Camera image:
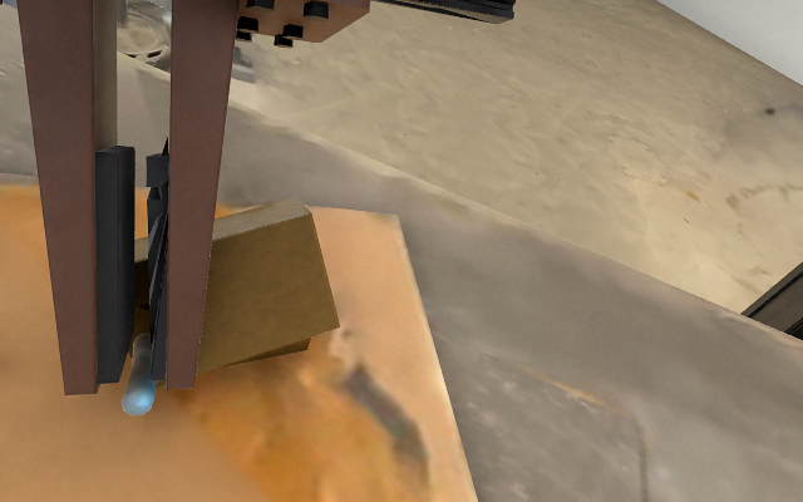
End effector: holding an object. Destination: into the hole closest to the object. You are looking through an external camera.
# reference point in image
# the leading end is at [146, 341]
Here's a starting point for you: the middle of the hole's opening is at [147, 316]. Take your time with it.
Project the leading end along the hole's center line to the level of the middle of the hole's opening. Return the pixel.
[146, 339]
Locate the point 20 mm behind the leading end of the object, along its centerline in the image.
[140, 380]
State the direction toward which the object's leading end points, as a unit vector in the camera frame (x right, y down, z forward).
[-0.37, -0.19, 0.91]
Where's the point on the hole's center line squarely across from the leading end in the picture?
[146, 318]
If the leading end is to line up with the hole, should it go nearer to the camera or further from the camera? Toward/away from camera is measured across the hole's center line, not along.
Nearer
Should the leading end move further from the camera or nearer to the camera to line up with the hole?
Nearer
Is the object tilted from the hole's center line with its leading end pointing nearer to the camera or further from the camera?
Further
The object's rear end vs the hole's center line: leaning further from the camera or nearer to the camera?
Nearer
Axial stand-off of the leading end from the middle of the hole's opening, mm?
1.1 mm
